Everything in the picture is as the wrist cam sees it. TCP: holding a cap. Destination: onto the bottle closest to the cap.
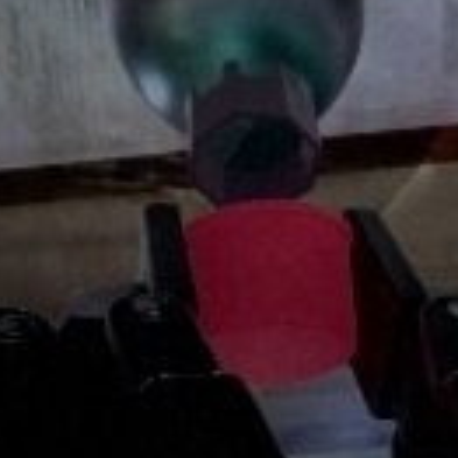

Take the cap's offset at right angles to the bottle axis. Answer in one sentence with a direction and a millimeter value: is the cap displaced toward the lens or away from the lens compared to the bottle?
It is displaced 5 mm away from the lens.
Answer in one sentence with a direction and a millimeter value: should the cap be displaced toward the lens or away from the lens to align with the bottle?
It should be displaced 5 mm toward the lens.
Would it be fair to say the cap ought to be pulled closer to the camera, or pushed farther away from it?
pulled
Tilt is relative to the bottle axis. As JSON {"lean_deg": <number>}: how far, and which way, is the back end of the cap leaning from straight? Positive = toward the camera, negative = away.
{"lean_deg": -18}
